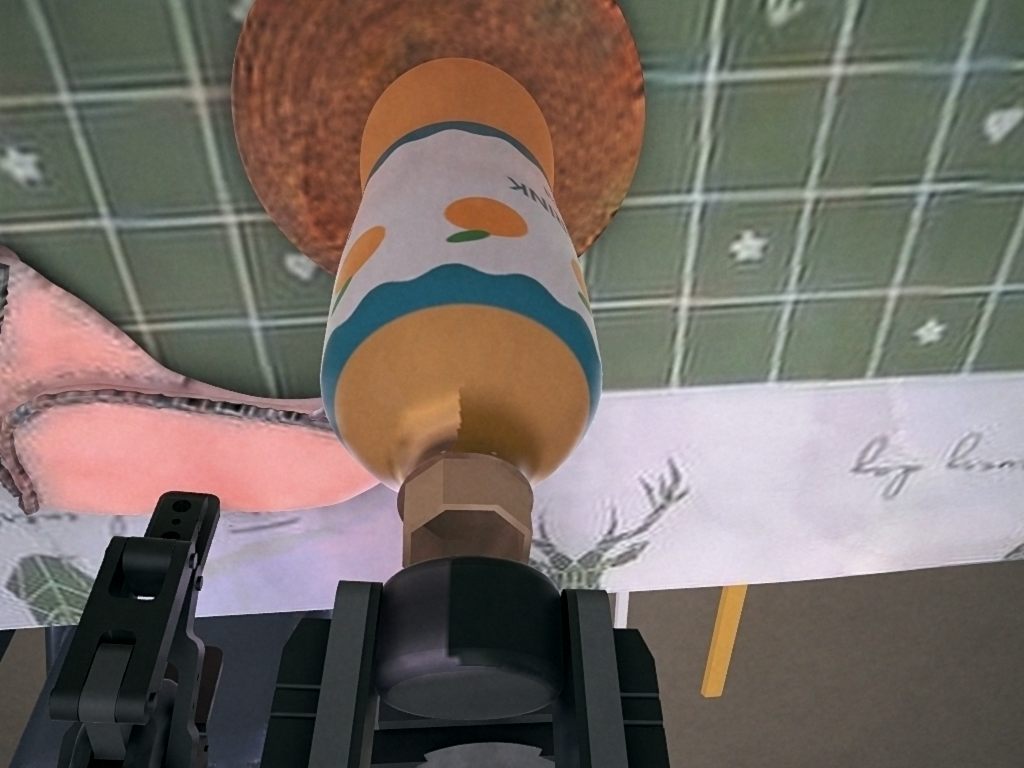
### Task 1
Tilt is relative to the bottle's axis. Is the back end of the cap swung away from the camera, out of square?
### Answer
Yes
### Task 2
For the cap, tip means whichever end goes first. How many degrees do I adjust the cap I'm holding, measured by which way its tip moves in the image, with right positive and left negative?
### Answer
-2.3°
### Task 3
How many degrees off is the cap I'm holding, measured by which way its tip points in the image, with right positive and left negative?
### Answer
2.3°
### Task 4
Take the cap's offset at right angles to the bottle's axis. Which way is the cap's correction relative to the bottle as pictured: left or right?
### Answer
Left
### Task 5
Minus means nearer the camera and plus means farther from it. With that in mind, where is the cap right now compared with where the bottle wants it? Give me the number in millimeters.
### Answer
-2.8 mm
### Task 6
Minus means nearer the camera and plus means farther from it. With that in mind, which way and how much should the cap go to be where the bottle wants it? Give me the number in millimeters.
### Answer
+2.8 mm
